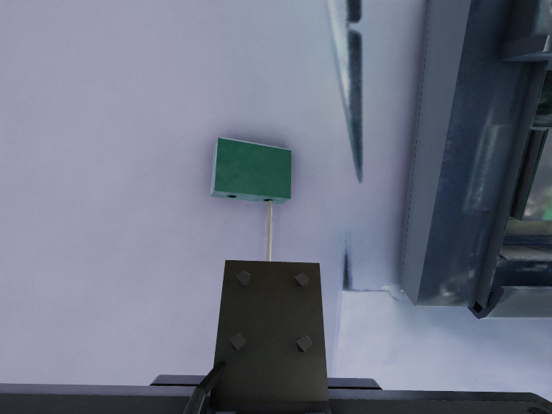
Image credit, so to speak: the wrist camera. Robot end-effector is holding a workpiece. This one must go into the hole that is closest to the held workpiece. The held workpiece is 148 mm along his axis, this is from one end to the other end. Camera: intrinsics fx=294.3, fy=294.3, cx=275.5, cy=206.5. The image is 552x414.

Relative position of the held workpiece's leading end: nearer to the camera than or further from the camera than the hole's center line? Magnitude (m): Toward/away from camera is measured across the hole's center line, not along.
Hard to tell from this view: somewhere between 0.0050 m nearer and 0.0070 m further. I'd look again from closer, or from another side.
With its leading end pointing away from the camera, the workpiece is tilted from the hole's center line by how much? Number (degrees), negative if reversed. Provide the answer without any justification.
13
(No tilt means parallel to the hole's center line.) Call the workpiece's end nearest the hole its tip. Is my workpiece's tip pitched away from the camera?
Yes.
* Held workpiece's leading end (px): (270, 201)
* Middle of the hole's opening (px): (268, 200)
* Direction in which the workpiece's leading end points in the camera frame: [0.02, -0.91, 0.42]
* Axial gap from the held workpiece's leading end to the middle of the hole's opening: 0.0010 m
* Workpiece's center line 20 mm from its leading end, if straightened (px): (269, 231)
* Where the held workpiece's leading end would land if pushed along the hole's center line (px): (270, 199)
